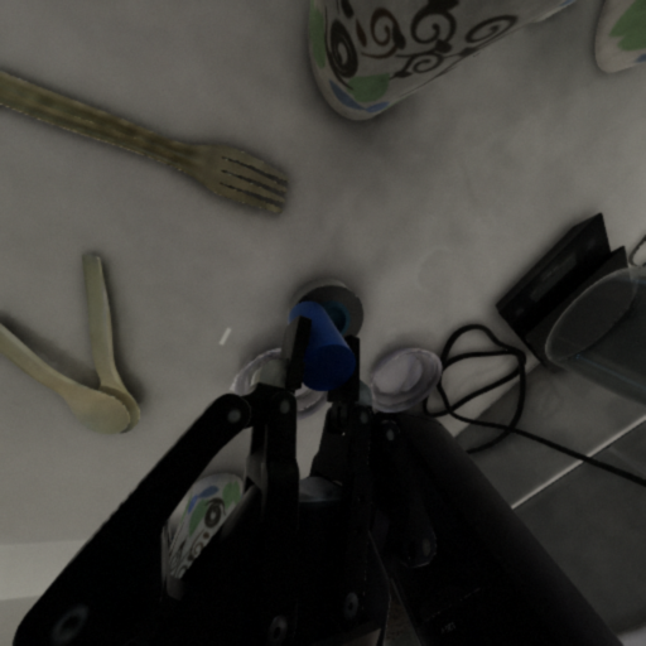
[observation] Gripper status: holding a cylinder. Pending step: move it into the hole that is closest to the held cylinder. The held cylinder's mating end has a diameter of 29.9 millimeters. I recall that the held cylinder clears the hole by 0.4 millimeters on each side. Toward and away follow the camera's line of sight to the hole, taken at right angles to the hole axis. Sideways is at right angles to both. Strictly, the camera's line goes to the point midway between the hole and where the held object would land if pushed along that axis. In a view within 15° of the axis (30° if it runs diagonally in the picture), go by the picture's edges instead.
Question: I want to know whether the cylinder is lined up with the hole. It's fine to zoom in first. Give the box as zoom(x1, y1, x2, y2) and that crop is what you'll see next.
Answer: zoom(230, 270, 360, 400)
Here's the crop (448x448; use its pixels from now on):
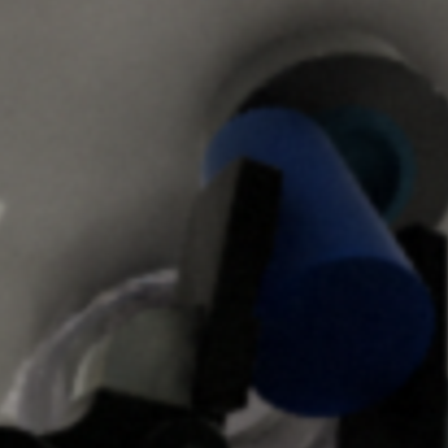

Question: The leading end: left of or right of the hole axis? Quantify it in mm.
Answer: Left, 13.6 mm

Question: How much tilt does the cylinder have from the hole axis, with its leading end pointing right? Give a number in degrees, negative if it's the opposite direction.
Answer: -1

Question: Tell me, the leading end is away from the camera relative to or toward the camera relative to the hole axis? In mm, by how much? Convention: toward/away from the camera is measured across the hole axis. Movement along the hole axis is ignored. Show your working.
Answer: Leading end at (268, 170), hole at (340, 181)
Gap along the axis ≈ 4.4 mm
Pushed straight in, it lands at (265, 161)
Its miss has a component of 50.8 px toward the camera
Scale that way ≈ 3.76 px/mm
Offset = 50.8 / 3.76 = 13.5 mm
Answer: Toward, 13.5 mm

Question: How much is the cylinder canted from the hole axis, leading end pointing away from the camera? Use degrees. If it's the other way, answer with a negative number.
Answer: +1
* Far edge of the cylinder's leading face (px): (294, 221)
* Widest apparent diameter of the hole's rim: 128 px
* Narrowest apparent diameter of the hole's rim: 110 px
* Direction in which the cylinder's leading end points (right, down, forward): [-0.25, -0.43, 0.87]
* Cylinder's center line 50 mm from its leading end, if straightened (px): (322, 308)
